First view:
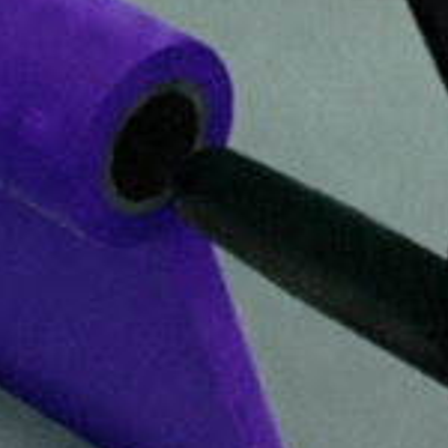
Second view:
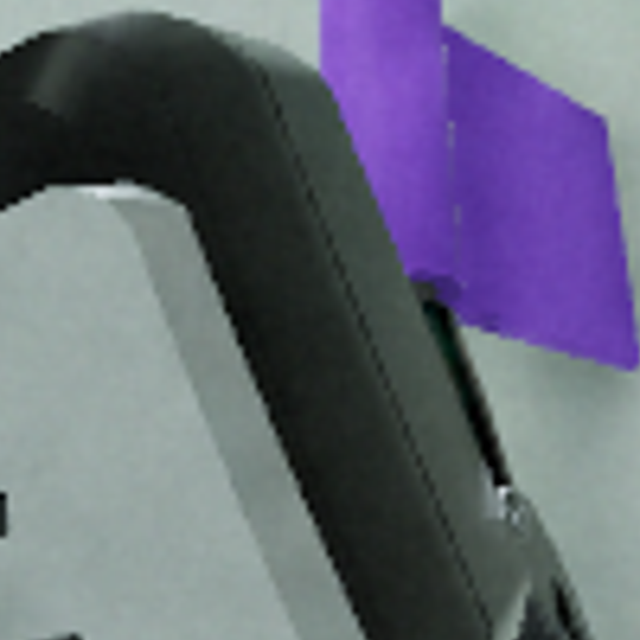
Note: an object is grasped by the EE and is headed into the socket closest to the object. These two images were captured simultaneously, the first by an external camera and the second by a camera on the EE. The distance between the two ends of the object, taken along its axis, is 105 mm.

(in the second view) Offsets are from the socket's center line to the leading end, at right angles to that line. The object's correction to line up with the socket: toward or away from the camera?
Toward

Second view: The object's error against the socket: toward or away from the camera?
Away

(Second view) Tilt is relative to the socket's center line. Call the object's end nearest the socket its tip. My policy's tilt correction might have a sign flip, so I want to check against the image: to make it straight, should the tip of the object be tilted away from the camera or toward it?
The tip should be tilted away from the camera.

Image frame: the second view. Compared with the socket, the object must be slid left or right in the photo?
Left

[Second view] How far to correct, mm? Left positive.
4.3 mm

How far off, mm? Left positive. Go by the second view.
-4.3 mm

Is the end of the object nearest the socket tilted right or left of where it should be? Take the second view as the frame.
left
